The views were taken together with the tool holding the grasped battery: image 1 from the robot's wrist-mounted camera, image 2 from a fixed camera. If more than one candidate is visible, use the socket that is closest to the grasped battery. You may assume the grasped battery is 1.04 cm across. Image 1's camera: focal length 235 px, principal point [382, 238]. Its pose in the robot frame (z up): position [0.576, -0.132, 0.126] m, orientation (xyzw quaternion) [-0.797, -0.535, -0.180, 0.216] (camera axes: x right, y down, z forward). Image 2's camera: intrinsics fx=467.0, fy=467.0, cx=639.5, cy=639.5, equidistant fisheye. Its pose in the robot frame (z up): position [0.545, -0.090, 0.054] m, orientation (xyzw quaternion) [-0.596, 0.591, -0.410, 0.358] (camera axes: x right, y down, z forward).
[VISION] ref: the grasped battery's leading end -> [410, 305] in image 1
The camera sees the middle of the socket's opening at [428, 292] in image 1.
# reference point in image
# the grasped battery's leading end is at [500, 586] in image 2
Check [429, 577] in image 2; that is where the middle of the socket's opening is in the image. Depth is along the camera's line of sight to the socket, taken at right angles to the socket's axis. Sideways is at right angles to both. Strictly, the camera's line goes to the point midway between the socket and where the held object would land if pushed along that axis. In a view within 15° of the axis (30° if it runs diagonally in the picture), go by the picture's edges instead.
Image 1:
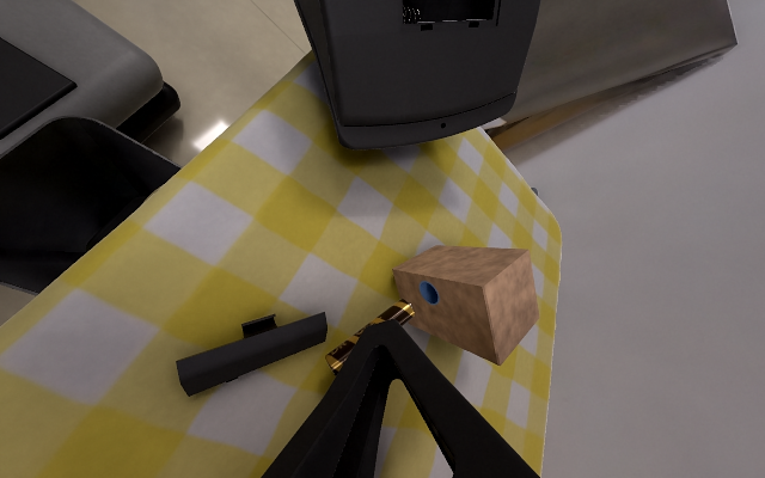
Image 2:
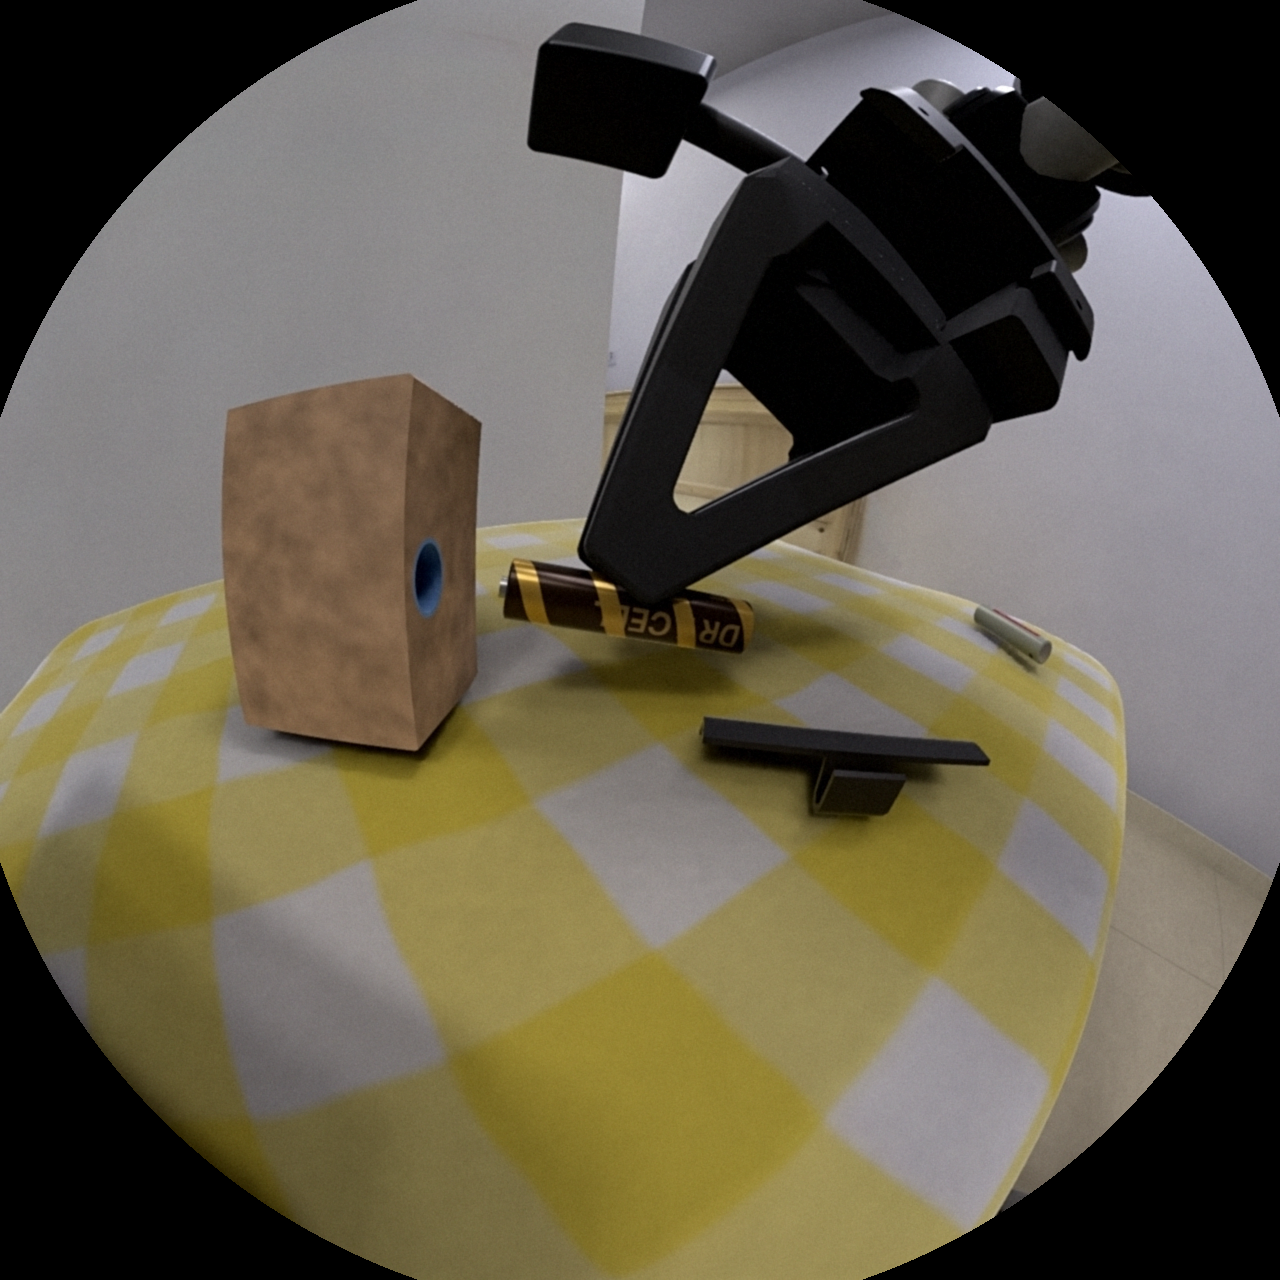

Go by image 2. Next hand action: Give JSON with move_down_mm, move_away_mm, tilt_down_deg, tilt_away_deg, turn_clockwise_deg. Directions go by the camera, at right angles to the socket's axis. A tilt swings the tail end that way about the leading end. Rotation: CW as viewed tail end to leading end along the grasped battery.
{"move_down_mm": -1.2, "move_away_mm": -1.0, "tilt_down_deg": -7, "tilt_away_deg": -11, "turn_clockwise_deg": 0}
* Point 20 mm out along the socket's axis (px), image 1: [400, 312]
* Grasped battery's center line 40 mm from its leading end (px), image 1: [339, 360]
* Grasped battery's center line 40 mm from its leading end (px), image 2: [721, 624]
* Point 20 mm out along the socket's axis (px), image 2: [543, 580]
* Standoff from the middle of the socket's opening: 12.6 mm
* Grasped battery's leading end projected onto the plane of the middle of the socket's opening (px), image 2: [431, 585]
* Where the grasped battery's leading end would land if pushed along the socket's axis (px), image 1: [427, 293]
